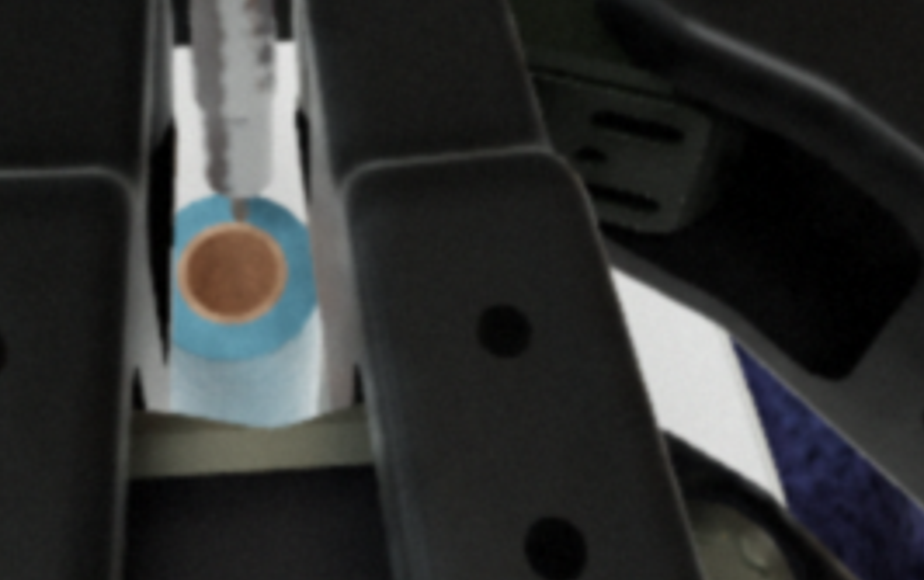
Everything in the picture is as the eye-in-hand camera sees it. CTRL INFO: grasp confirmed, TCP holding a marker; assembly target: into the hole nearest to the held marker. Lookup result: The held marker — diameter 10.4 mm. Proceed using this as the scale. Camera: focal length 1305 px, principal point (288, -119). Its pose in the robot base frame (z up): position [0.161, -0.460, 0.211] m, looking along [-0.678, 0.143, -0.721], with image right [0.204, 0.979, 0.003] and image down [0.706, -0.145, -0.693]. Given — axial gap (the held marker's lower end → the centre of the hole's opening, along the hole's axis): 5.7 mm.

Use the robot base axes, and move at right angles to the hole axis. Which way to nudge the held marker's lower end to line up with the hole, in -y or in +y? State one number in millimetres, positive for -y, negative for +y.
2.2

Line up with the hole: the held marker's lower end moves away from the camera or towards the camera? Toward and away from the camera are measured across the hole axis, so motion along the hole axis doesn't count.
towards

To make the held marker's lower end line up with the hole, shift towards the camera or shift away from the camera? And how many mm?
4.6 mm towards

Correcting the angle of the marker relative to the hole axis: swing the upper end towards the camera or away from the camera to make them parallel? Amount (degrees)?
6° towards

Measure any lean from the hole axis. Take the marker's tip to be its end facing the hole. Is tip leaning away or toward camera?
toward

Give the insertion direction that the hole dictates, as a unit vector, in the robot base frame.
[0.00, 0.00, -1.00]

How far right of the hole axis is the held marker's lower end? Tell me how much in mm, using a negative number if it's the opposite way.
1.6

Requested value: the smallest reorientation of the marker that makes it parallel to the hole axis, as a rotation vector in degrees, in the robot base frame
[1, 6, 0]
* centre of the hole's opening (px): (231, 271)
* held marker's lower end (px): (241, 217)
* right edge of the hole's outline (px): (277, 268)
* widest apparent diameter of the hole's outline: 92 px
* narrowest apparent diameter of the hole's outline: 85 px
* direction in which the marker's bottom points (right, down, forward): [0.00, 0.76, 0.65]
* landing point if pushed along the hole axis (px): (242, 239)
